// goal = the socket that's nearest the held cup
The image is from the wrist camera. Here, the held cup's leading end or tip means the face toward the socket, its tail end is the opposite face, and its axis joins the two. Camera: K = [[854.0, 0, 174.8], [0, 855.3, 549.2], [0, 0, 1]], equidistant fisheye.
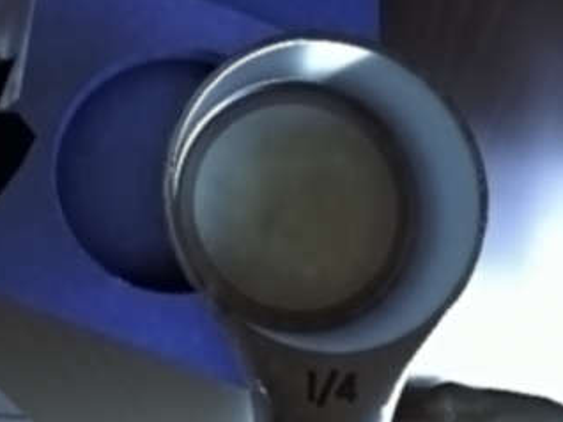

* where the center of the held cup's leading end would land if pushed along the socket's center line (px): (282, 211)
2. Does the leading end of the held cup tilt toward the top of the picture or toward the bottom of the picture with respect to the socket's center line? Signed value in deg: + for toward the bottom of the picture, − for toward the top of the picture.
2
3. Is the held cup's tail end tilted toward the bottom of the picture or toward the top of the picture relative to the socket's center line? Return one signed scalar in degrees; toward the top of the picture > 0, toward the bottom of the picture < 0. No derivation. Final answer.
2
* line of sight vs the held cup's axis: 17°
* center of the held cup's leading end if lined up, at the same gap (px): (187, 159)
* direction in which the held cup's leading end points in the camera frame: [-0.13, -0.29, 0.95]
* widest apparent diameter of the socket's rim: 258 px
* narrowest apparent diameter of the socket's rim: 247 px
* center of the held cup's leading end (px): (297, 206)
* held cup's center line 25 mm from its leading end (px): (336, 193)
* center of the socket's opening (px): (181, 168)
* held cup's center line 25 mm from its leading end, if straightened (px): (326, 198)
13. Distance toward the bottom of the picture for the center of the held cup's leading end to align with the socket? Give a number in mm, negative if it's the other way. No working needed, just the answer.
-9
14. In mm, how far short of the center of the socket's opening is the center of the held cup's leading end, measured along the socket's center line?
Unclear from nearly end-on: about 0 to 20 mm. A side view would settle it.
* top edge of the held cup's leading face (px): (296, 80)
